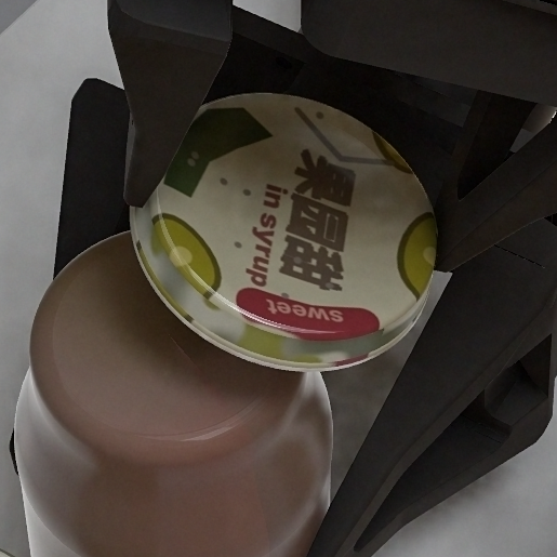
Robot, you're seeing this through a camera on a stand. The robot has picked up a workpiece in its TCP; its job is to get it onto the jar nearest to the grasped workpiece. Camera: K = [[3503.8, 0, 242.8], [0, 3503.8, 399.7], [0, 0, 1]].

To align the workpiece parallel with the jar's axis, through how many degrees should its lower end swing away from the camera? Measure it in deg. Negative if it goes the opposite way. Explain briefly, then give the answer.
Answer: Lower end at (280, 241)
10 mm back along its center line: (295, 210)
If it were straight, that would be at (280, 212)
The difference has a component of 2.4 px farther from the camera
At about 4.55 px/mm, that's 2.4 / 4.55 = 0.5 mm
Its top leans asin(0.5 / 10) = 3° that way, so its lower end points closer to the camera
So: 3
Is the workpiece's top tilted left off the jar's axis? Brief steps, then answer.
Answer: Lower end at (280, 241)
10 mm back along its center line: (295, 210)
If it were straight, that would be at (280, 212)
The difference has a component of 15.6 px right
At about 5.43 px/mm, that's 15.6 / 5.43 = 2.9 mm
Its top leans asin(2.9 / 10) = 17° that way, so its lower end points left
So: no
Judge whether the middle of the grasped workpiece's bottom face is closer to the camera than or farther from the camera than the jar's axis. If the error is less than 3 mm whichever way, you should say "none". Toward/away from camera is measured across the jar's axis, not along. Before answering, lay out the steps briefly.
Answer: Lower end at (280, 241), jar at (168, 333)
Gap along the axis ≈ 18.4 mm
Pushed straight on, it lands at (280, 294)
Its miss has a component of 35.9 px farther from the camera
Scale that way ≈ 4.47 px/mm
Offset = 35.9 / 4.47 = 8.0 mm
So: farther
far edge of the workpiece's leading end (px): (273, 116)
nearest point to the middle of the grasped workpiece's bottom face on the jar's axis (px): (165, 281)
